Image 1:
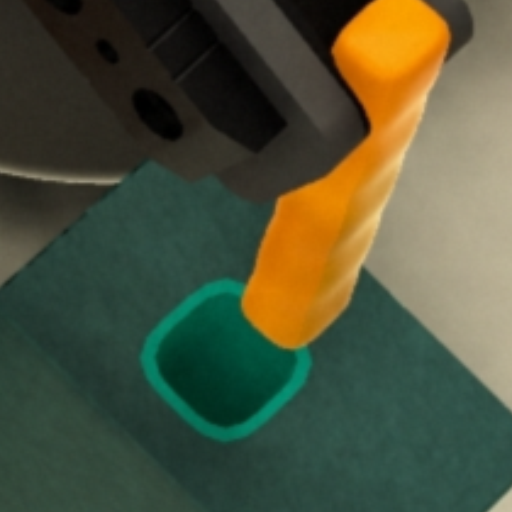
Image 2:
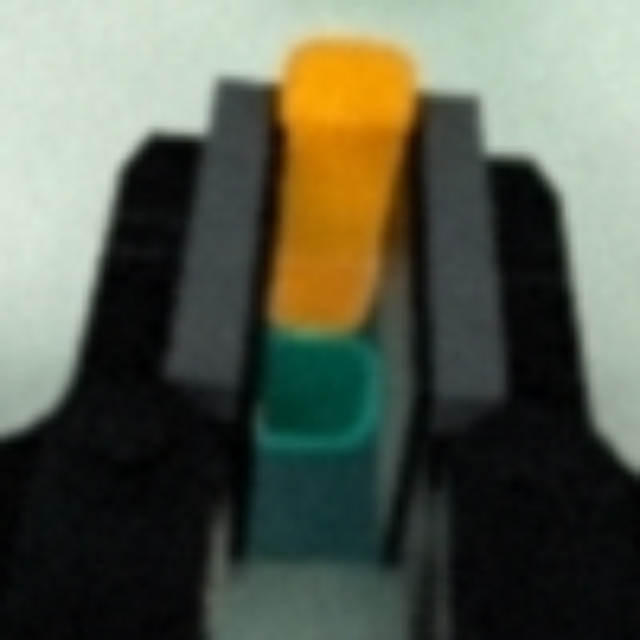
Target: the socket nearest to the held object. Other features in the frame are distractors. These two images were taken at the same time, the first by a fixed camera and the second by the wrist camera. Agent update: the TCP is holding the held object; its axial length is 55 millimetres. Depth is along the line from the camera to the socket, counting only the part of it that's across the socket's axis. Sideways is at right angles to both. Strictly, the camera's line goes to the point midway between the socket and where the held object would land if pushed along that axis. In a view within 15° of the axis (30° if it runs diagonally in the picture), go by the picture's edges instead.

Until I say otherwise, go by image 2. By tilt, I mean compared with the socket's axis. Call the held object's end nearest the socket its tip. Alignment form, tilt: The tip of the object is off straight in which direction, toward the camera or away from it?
The tip is off straight by 8.9° away from the camera.
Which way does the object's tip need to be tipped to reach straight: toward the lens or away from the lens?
Toward the lens, by 8.9°.
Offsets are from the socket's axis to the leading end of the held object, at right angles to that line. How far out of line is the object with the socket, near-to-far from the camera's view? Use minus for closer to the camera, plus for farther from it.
+2.3 mm
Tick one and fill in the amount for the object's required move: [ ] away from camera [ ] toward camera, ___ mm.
Toward camera, 2.3 mm
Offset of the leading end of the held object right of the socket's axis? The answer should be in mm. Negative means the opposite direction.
2.0
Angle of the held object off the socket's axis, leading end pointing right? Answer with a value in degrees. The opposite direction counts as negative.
-3.4
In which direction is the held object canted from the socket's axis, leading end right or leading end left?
left
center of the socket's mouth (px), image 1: (226, 359)
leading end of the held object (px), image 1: (292, 307)
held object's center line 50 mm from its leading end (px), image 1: (385, 59)
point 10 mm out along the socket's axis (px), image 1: (256, 320)
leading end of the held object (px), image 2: (317, 297)
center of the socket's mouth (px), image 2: (302, 388)
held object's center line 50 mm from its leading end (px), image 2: (348, 105)
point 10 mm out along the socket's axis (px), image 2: (300, 353)
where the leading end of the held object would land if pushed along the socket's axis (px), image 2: (318, 371)
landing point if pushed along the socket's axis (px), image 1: (232, 384)
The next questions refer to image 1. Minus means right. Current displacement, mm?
-2.2 mm
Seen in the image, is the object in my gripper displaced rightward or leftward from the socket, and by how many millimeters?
Rightward, 2.2 mm
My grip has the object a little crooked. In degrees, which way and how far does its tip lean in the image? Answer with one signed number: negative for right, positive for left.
-9.0°
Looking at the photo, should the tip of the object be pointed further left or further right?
It should be pointed further left.
